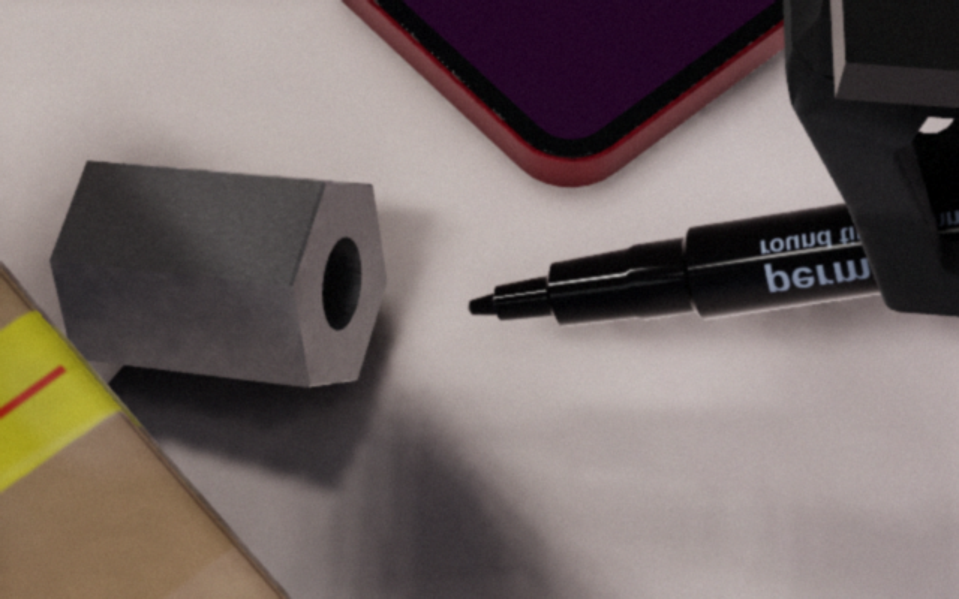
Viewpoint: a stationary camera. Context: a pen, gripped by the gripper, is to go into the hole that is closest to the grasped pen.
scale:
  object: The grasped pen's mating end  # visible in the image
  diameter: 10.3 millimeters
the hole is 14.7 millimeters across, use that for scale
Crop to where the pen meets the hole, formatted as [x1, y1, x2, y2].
[240, 10, 750, 520]
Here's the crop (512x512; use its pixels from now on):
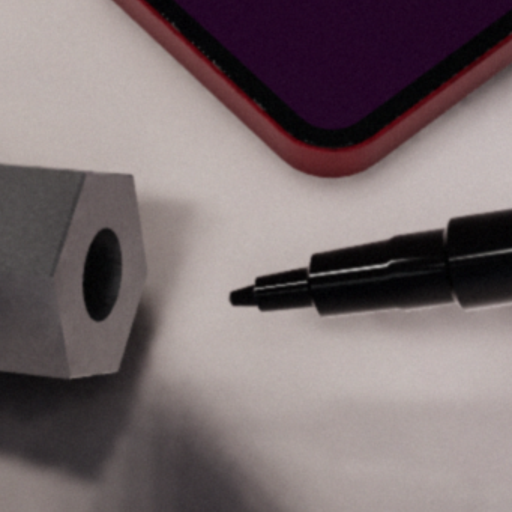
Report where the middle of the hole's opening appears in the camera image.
[102, 274]
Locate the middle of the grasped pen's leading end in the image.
[226, 300]
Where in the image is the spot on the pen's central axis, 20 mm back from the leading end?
[350, 280]
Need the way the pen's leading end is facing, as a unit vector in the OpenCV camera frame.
[-0.95, 0.15, 0.28]
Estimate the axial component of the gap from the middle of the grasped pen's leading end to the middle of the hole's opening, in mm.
20
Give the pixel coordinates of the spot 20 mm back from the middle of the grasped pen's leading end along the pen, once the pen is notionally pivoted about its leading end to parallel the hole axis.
[348, 313]
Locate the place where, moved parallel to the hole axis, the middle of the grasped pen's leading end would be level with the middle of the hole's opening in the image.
[109, 287]
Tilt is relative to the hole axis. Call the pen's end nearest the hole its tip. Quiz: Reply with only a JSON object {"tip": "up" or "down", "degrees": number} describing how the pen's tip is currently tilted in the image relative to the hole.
{"tip": "down", "degrees": 14}
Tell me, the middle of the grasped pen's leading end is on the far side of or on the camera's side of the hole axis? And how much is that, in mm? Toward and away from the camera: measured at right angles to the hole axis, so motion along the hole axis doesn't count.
3 mm to the far side
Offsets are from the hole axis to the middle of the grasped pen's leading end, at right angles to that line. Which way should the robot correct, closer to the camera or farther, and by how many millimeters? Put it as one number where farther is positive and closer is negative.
-3 mm
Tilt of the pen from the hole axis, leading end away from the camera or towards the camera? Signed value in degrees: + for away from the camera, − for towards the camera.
-4
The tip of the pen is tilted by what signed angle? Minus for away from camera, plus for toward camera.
+4°
